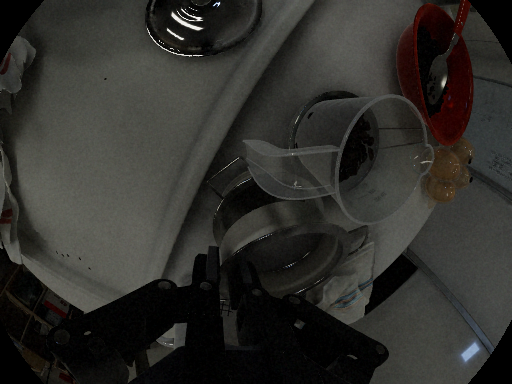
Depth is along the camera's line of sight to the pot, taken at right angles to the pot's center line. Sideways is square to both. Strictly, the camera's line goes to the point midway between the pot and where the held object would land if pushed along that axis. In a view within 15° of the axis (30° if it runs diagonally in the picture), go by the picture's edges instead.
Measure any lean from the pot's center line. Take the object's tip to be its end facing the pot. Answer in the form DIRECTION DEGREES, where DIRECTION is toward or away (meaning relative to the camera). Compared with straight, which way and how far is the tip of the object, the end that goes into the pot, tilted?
toward 11
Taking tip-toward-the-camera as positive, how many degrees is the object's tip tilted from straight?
11 degrees
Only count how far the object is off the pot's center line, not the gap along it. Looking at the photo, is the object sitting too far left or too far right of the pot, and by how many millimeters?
Too far left, 2 mm
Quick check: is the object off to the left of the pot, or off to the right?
It's off to the left.
